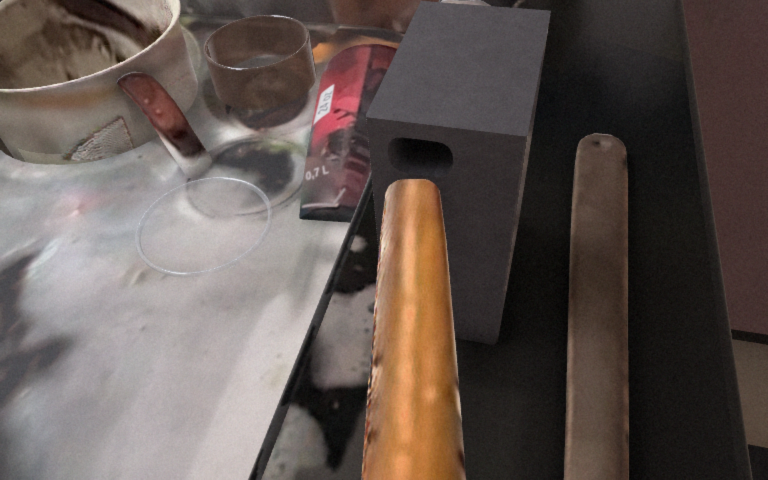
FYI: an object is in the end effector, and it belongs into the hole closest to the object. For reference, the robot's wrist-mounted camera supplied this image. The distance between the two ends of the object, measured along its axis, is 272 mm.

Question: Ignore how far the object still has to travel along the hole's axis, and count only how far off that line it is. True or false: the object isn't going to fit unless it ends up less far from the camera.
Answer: False
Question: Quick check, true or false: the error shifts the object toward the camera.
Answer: True
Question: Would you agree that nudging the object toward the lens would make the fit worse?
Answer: Yes
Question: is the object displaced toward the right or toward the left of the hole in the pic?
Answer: toward the right
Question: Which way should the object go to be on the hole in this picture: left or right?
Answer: left
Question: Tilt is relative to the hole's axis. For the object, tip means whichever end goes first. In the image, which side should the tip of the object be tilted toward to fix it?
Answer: Right
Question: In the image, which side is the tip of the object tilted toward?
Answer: Left
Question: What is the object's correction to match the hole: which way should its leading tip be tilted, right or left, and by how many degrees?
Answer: Right, 13.9 degrees
